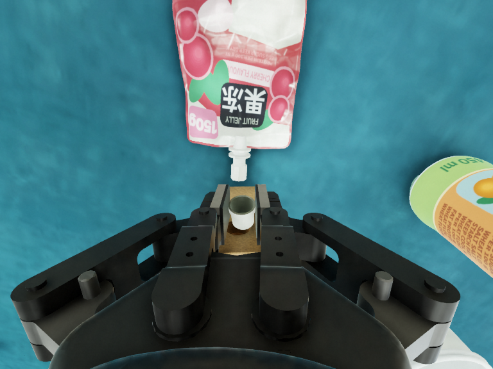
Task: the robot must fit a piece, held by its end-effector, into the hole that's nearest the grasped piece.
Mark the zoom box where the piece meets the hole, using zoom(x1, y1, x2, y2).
zoom(190, 170, 290, 270)
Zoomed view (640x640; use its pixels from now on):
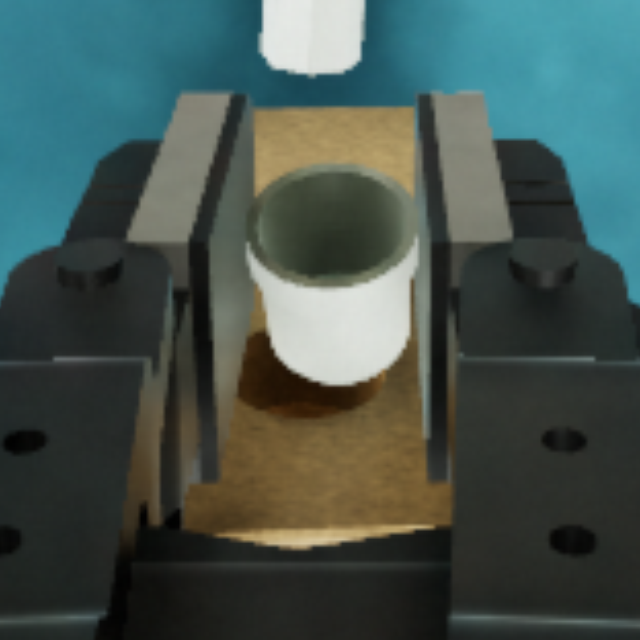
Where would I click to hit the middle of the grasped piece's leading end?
[340, 338]
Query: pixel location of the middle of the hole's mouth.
[304, 369]
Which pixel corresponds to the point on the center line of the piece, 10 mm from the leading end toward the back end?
[336, 271]
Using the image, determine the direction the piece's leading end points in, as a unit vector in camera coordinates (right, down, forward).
[0.04, 0.75, 0.65]
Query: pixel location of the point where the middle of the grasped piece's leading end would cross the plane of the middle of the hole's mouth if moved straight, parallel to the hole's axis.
[340, 354]
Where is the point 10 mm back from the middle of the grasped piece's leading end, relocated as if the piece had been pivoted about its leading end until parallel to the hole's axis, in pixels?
[342, 253]
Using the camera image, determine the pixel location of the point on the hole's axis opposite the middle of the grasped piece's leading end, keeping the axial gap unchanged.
[304, 353]
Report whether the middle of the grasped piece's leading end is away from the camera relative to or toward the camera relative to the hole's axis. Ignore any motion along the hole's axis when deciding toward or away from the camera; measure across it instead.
Away
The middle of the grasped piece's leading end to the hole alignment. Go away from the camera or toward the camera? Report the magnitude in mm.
2.9 mm toward
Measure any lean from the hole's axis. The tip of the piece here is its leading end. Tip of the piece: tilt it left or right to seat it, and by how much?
Left by 4°
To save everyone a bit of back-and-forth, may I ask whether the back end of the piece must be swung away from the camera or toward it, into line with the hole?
Away
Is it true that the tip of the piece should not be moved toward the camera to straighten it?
No
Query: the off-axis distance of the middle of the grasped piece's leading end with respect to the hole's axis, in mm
4.6
